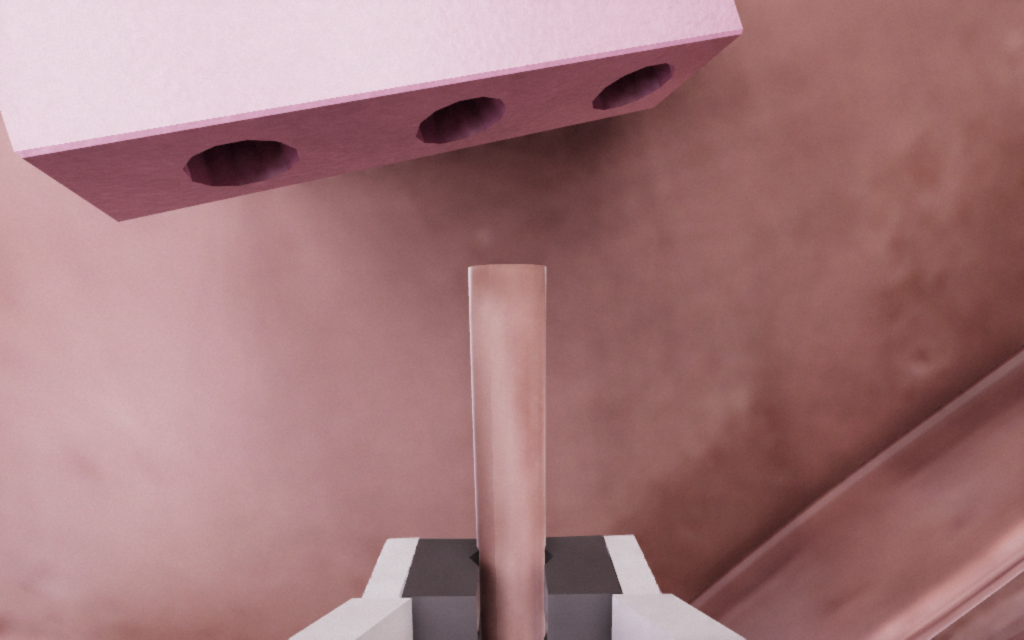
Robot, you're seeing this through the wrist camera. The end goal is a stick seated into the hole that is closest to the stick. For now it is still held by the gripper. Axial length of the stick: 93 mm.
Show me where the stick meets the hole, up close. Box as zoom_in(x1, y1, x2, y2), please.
zoom_in(220, 40, 800, 620)
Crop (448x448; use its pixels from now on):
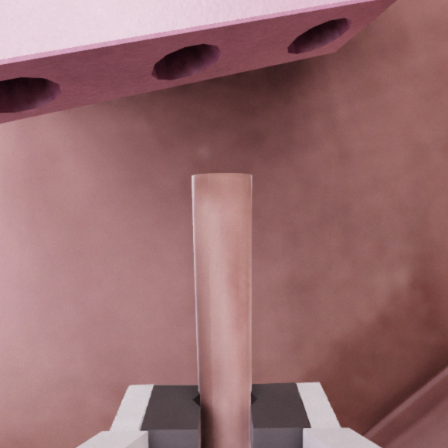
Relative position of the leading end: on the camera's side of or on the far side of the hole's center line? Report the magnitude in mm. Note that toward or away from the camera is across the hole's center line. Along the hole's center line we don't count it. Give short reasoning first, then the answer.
Leading end at [221, 175], hole at [186, 63]
Gap along the axis ≈ 21.7 mm
Pushed straight in, it lands at [187, 69]
Its miss has a component of 6.2 px away from the camera
Scale that way ≈ 1.87 px/mm
Offset = 6.2 / 1.87 = 3.3 mm
Answer: 3.3 mm to the far side
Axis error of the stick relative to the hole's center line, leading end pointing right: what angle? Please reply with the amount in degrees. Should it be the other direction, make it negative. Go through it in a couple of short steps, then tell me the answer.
Leading end at [221, 175]
50 mm back along its center line: [224, 428]
If it were straight, that would be at [300, 417]
The difference has a component of 75.5 px left
At about 5.06 px/mm, that's 75.5 / 5.06 = 14.9 mm
Its rear end leans asin(14.9 / 50) = 17° that way, so its leading end points right
Answer: 17
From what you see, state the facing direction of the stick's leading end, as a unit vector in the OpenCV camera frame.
[-0.01, -1.00, -0.02]
